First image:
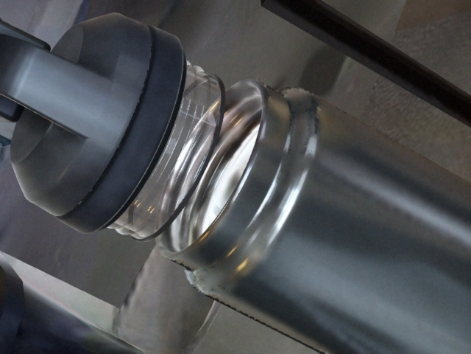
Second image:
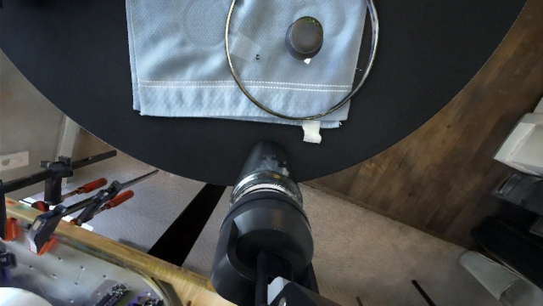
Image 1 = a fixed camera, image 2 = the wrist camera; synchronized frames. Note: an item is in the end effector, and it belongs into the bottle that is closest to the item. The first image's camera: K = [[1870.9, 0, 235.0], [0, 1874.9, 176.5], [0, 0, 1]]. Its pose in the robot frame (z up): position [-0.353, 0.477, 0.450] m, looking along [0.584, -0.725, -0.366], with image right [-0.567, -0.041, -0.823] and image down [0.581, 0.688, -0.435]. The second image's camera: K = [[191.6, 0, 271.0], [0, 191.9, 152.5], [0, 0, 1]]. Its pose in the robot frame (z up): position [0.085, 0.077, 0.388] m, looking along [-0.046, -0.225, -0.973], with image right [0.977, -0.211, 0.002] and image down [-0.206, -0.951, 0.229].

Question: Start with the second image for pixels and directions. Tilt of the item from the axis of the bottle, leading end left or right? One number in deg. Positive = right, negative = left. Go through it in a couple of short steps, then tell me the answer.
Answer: Leading end at [265, 218]
30 mm back along its center line: [265, 238]
If it were straight, that would be at [264, 238]
The difference has a component of 1.3 px right
At about 1.19 px/mm, that's 1.3 / 1.19 = 1.1 mm
Its back end leans asin(1.1 / 30) = 2° that way, so its leading end points left
Answer: -2

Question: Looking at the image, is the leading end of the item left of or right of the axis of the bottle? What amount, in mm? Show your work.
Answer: Leading end at [265, 218], bottle at [265, 214]
Gap along the axis ≈ 12.5 mm
Pushed straight in, it lands at [265, 211]
Its miss has a component of 0.1 px left
Scale that way ≈ 0.94 px/mm
Offset = 0.1 / 0.94 = 0.1 mm
Answer: left, 0.1 mm

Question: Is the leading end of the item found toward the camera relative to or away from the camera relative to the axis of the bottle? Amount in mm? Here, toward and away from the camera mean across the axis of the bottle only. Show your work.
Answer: The second image: leading end at [265, 218], bottle at [265, 214]
The first image: leading end at [178, 159], bottle at [208, 167]
Let g be the gap along the axis, d the offset away from the second image's camera, and s the offset to the right in the second image
s ≈ -0.2 mm
In the second image it looks 3.6 mm out along the axis: 0.52 g + 0.86 d = 3.6
In the first image it looks 11.0 mm out along the axis: 0.94 g + 0.21 d + 0.29 s = 11.0
Solving: g = 12.5 mm, d = -3.4 mm
Answer: toward, 3.4 mm

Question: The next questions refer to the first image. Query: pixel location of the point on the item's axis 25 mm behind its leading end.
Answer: [120, 130]

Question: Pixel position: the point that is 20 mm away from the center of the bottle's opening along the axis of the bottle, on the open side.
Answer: [163, 143]

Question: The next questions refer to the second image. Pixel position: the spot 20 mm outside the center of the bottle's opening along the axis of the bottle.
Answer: [265, 226]

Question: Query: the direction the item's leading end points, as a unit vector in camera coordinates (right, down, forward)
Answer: [-0.04, -0.23, 0.97]

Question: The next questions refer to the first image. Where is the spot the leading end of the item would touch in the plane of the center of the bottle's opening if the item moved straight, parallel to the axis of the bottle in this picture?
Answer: [207, 174]

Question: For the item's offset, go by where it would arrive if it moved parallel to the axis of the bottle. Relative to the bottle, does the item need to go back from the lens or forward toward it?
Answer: Back from the lens, 2.1 mm.

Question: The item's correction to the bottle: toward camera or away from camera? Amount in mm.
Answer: Away from camera, 2.1 mm.
